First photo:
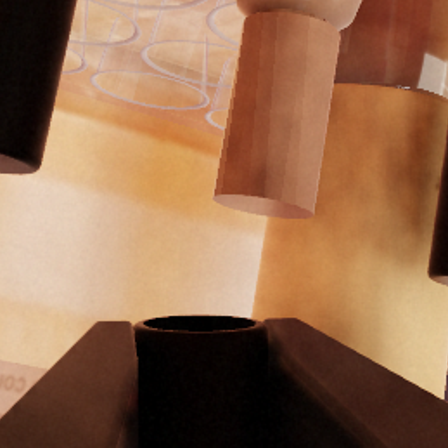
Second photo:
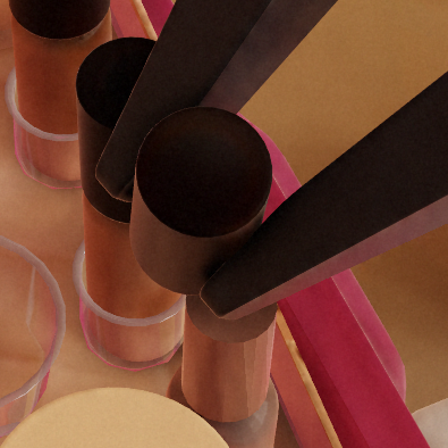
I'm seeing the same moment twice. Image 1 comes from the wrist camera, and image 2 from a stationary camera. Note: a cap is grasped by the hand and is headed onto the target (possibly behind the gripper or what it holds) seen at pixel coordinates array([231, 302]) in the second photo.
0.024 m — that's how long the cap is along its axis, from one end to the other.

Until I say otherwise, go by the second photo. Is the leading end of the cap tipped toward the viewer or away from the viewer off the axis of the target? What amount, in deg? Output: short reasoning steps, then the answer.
If it were straight, the cap would be seen about 31° from end-on
It's seen about 17° from end-on
Its tail end leans 31 - 17 = 14° toward the viewer, so its leading end points away from the viewer
So: 14 deg away
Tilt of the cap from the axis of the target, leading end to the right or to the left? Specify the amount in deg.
2 deg left
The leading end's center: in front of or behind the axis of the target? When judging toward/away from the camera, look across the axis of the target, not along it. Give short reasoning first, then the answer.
The second photo: leading end at (192, 235), target at (231, 302)
The first photo: leading end at (199, 323), target at (262, 207)
Let g be the gap along the axis, d the offset away from the second photo's camera, and s the offset to the right in the second photo
s ≈ -5.1 mm
In the second photo it looks 7.3 mm out along the axis: 0.5 g + 0.87 d + 0.02 s = 7.3
In the first photo it looks 13.4 mm out along the axis: 0.99 g - 0.14 d - 0.1 s = 13.4
Solving: g = 13.2 mm, d = 0.9 mm
So: Behind
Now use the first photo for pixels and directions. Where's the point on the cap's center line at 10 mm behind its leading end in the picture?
(201, 417)
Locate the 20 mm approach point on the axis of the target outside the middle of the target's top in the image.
(231, 395)
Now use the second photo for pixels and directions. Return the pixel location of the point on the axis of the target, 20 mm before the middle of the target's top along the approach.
(238, 214)
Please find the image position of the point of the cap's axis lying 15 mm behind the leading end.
(198, 196)
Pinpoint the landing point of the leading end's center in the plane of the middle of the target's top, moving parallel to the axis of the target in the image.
(189, 292)
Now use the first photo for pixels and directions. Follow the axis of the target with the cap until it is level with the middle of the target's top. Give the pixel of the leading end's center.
(220, 203)
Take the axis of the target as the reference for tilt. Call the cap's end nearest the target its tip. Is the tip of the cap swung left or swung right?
It's swung left.
